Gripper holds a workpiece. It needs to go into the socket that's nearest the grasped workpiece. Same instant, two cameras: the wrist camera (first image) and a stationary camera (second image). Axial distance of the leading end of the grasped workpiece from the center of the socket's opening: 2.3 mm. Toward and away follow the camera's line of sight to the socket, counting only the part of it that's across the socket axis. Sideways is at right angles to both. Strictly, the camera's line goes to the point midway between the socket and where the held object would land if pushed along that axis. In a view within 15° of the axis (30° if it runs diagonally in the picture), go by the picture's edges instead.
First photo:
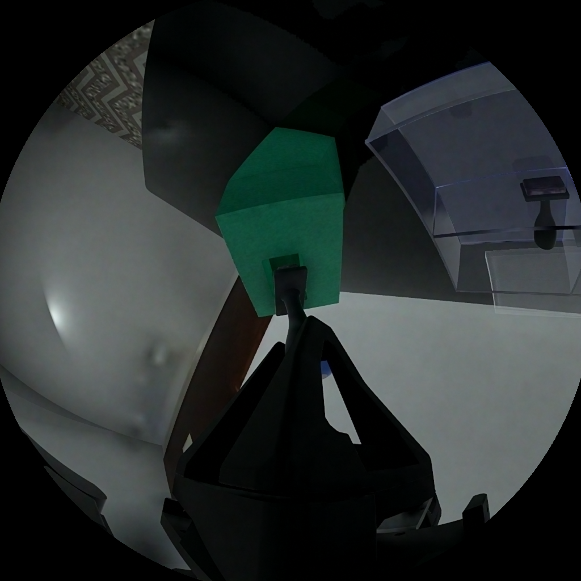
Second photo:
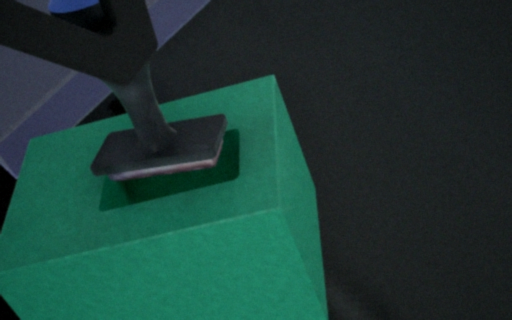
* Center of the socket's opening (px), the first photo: (286, 282)
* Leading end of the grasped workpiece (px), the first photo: (287, 285)
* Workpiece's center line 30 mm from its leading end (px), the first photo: (299, 325)
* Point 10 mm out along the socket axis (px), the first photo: (288, 294)
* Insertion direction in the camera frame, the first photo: [-0.12, -0.75, 0.65]
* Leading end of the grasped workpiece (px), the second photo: (167, 163)
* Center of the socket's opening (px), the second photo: (170, 169)
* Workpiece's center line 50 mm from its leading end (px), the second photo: (99, 12)
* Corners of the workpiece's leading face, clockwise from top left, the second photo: (123, 158), (225, 143), (216, 168), (110, 184)
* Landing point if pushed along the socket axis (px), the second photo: (170, 169)
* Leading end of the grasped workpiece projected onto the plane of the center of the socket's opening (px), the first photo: (287, 282)
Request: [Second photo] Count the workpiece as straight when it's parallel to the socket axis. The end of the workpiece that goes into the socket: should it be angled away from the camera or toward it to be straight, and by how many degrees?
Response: Away from the camera, 6°
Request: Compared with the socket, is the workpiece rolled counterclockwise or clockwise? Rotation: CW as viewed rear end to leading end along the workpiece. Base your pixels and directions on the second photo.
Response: Clockwise
